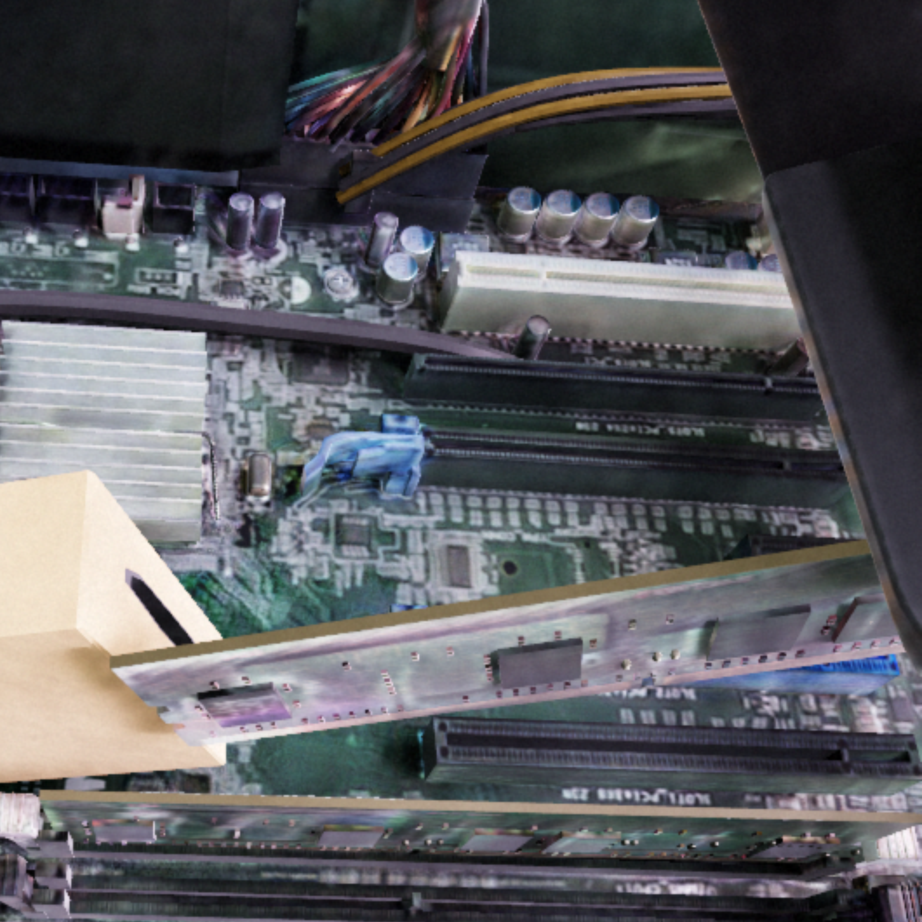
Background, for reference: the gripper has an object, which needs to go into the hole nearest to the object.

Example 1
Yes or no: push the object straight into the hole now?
No. Swing the object's tail end 3 degrees down in the image and 3 degrees towards the camera, pivoting on its leading end. Move the object 10.1 mm up in the image and 15.9 mm away from the camera. Then push it straight in.
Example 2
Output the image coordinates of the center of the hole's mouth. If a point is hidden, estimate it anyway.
(172, 628)
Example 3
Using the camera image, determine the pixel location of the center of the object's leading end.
(153, 706)
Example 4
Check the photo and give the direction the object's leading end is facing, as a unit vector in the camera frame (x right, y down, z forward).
[-0.97, 0.15, 0.20]
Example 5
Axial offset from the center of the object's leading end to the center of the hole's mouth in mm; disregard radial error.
1.8 mm
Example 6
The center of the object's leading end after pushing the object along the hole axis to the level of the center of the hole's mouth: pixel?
(140, 707)
